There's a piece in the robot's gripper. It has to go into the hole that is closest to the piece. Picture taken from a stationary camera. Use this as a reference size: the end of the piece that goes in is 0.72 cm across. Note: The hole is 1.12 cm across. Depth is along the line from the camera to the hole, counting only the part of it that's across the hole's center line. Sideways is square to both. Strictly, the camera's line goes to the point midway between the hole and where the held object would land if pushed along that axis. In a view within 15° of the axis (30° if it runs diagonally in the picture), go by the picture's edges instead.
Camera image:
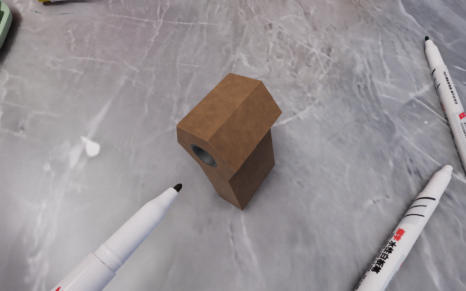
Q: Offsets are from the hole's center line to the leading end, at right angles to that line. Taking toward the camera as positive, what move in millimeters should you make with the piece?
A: 2.7 mm
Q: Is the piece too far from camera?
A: Yes
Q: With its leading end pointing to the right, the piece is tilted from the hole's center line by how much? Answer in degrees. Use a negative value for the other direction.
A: 3
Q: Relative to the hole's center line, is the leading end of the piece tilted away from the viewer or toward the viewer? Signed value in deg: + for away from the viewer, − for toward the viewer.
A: 12
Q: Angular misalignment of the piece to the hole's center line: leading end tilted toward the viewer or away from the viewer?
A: away
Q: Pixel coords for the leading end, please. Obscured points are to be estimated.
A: (181, 184)
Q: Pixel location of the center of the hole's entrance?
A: (203, 156)
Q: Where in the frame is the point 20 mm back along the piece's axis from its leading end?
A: (139, 226)
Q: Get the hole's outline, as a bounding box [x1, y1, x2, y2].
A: [192, 145, 215, 165]
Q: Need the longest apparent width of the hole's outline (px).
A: 29 px
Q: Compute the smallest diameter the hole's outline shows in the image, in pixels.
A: 8 px
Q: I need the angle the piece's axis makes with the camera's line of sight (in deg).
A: 70°
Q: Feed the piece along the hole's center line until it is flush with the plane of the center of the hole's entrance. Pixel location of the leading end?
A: (203, 158)
